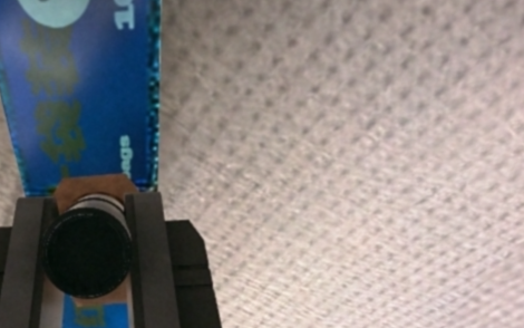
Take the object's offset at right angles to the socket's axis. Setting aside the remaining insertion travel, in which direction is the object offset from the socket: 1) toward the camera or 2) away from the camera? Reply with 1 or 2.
1
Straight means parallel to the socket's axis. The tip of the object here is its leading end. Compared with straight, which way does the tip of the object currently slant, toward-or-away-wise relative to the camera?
Away from the camera
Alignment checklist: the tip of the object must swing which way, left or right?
left
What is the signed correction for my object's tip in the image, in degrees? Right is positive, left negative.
-3°
